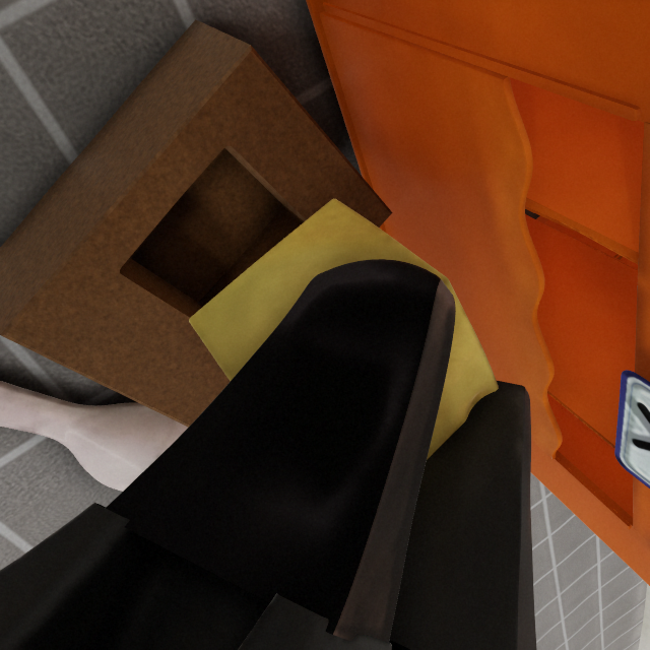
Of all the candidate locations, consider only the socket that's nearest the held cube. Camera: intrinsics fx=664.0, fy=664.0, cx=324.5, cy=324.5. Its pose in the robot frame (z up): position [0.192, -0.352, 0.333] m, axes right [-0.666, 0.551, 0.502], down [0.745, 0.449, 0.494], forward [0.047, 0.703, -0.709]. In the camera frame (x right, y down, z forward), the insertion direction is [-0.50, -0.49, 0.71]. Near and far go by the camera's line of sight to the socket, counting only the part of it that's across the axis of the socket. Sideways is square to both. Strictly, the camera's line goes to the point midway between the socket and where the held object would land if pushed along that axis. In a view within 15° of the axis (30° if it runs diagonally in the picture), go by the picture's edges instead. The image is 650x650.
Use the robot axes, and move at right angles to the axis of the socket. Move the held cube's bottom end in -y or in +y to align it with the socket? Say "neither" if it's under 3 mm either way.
neither
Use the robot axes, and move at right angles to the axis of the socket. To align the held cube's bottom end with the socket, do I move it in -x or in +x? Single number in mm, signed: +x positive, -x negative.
2.2
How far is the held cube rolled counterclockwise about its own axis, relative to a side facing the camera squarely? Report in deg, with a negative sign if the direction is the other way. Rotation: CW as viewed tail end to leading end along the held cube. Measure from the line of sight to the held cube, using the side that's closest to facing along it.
-7
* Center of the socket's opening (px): [228, 252]
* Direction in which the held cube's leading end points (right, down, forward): [-0.50, -0.48, 0.72]
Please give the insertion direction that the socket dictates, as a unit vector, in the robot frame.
[0.00, 0.00, -1.00]
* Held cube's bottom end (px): [303, 314]
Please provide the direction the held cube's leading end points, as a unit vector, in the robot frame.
[0.01, 0.01, -1.00]
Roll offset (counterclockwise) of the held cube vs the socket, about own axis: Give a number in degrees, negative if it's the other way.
-11
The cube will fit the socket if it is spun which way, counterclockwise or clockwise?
counterclockwise
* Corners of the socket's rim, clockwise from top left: [227, 142], [323, 236], [228, 344], [116, 270]
